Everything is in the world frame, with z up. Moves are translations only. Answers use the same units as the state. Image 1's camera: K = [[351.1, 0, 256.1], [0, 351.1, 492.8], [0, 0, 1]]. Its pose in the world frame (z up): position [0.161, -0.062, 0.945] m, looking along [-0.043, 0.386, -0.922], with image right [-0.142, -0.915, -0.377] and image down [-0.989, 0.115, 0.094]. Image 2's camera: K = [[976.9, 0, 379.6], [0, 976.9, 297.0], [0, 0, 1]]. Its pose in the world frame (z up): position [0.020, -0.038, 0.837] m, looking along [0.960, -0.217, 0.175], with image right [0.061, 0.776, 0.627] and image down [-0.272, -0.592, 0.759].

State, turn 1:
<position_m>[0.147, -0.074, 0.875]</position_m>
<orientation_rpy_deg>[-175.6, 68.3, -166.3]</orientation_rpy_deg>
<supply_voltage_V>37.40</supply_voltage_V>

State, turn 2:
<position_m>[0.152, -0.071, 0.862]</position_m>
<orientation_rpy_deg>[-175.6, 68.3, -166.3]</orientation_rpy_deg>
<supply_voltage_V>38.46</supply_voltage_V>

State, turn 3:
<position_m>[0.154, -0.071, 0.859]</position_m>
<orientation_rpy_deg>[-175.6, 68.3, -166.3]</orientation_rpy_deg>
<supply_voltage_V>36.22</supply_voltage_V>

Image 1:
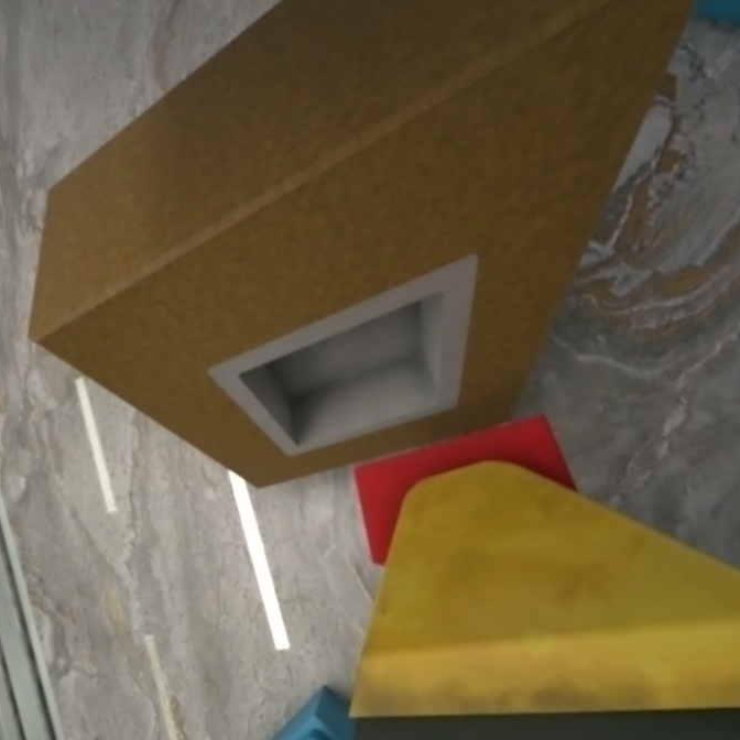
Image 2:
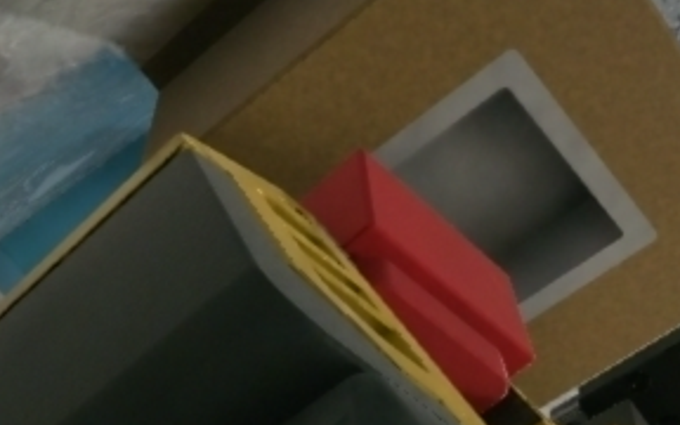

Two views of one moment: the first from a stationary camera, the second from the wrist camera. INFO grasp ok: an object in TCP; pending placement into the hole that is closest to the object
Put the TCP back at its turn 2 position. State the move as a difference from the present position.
[-0.002, 0.000, 0.003]
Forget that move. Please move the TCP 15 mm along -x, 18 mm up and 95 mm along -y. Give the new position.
[0.139, -0.166, 0.877]
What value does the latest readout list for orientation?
[-175.6, 68.3, -166.3]
